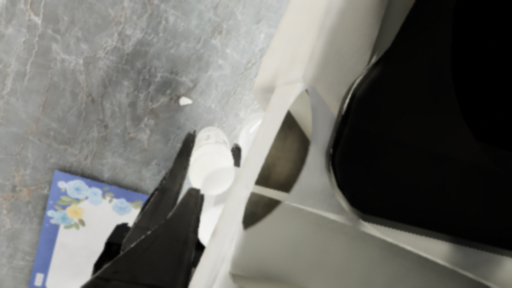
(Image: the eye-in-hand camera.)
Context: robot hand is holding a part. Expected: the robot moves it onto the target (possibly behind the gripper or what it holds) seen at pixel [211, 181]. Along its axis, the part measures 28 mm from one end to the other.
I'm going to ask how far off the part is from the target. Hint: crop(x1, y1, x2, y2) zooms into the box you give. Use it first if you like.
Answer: crop(180, 150, 290, 260)
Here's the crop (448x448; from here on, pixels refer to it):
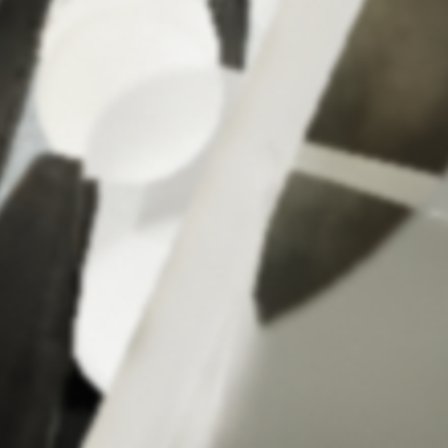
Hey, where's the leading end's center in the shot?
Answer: (196, 161)
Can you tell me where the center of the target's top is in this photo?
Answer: (128, 127)
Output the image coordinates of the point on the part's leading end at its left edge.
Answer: (83, 159)
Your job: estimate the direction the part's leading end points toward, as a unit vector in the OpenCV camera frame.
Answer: [-0.09, -0.42, 0.90]
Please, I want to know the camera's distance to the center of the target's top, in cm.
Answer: 15.6 cm
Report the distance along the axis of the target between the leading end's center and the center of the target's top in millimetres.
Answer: 11.9 mm
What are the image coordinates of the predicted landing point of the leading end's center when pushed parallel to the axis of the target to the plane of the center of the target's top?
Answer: (195, 113)
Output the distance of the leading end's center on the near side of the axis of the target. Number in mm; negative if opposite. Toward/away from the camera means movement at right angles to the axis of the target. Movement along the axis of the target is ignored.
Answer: 2.1
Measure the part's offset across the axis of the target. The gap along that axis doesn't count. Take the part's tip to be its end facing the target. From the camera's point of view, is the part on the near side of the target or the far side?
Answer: The near side.
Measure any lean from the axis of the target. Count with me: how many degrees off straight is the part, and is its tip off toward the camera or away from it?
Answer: 4 degrees, toward the camera.
